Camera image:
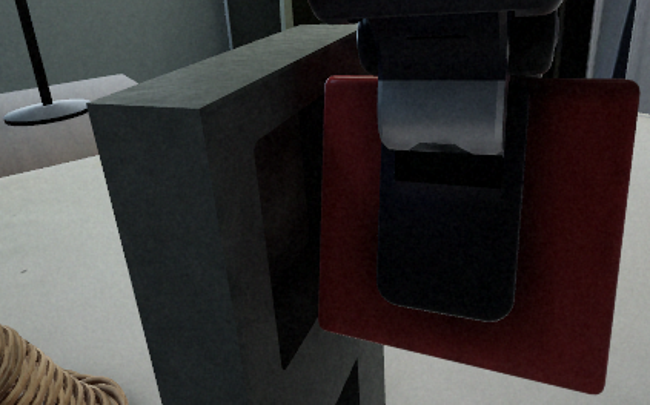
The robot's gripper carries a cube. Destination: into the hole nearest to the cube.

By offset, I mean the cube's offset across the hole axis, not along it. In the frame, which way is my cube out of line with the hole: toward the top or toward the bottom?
top
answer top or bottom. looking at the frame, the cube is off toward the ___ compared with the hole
top
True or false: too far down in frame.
False
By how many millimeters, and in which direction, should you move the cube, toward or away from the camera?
6 mm toward the camera
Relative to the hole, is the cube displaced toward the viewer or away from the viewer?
Away from the viewer
